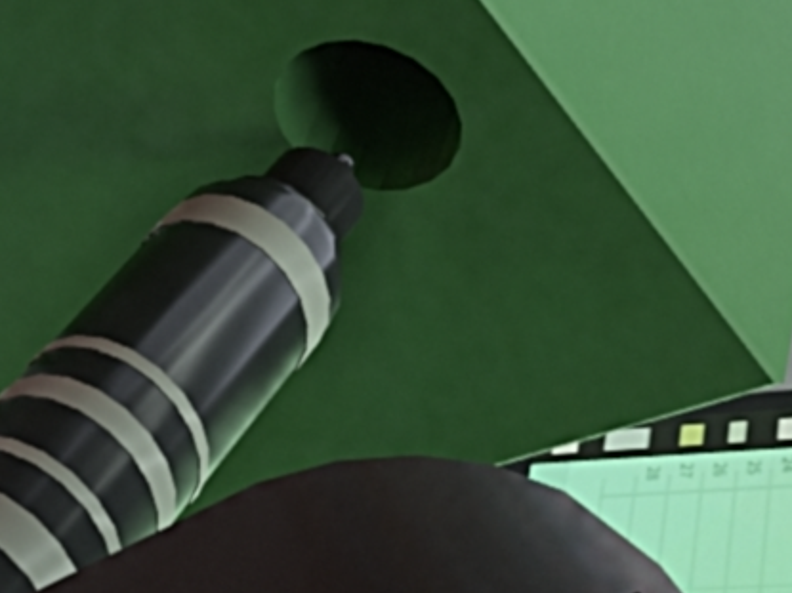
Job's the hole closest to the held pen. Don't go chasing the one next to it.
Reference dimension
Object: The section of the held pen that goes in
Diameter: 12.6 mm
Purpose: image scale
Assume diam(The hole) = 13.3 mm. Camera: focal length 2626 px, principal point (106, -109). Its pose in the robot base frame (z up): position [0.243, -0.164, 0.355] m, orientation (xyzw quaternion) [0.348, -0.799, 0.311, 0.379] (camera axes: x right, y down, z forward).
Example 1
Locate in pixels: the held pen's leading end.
(344, 158)
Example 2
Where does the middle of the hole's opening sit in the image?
(366, 116)
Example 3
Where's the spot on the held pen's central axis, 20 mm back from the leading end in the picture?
(205, 321)
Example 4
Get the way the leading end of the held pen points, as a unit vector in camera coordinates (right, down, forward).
[0.51, -0.44, 0.74]
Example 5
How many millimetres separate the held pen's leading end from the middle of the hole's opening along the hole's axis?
1.9 mm
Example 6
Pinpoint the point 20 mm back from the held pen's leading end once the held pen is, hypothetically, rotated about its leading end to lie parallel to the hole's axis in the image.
(265, 361)
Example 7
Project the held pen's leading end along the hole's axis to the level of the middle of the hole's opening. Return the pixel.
(351, 140)
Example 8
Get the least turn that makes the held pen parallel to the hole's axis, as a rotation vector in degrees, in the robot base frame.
[8, 0, 10]
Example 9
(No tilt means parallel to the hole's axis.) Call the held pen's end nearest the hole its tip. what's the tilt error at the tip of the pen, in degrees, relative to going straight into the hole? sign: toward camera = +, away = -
-2°
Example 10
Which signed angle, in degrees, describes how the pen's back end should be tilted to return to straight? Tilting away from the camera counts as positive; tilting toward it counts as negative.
+2°
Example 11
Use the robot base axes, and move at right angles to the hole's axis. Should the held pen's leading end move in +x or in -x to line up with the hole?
+x
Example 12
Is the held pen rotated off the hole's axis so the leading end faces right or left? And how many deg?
13 degrees right
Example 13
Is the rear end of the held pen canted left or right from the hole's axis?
Left
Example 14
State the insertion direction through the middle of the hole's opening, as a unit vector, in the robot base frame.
[0.00, -1.00, 0.00]
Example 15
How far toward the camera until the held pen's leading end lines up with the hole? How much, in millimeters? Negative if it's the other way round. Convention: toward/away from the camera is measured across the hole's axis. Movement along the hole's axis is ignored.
2.6
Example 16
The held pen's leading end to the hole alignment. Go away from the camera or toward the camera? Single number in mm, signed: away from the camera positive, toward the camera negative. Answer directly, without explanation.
-2.6
